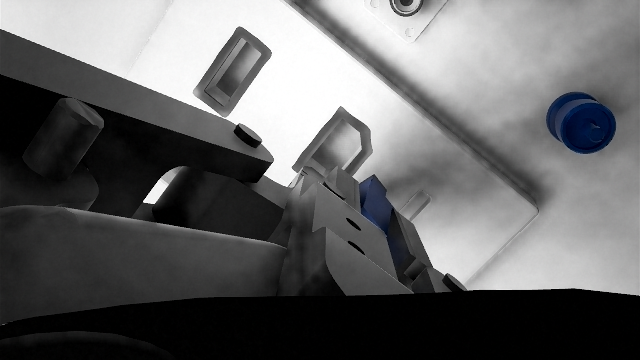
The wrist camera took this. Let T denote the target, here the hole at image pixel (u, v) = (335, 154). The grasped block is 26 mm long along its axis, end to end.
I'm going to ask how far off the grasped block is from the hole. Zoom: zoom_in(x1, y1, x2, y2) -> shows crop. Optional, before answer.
zoom_in(260, 20, 510, 270)
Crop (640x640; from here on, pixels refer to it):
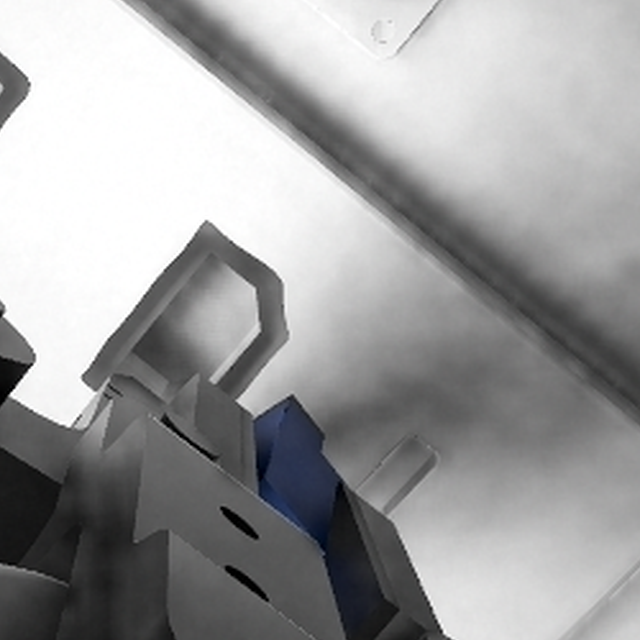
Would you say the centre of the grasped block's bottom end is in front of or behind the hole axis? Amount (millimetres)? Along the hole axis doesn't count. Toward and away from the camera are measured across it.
8.3 mm behind
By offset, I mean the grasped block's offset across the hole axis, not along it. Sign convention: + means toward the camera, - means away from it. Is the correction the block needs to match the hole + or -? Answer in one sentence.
The correction is +.
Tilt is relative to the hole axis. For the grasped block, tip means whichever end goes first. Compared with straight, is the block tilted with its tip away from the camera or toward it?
It's tilted with its tip toward the camera.
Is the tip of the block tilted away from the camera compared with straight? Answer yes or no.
no
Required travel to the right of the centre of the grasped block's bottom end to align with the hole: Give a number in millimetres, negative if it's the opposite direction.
-10.9
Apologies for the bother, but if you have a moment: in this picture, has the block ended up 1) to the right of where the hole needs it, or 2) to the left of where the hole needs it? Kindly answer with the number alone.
1
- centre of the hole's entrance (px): [193, 343]
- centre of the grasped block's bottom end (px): [254, 459]
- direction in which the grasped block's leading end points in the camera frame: [0.20, -0.40, 0.89]
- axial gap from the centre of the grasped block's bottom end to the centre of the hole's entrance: 5.7 mm
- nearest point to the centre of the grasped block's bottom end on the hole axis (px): [186, 356]
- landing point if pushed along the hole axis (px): [259, 442]
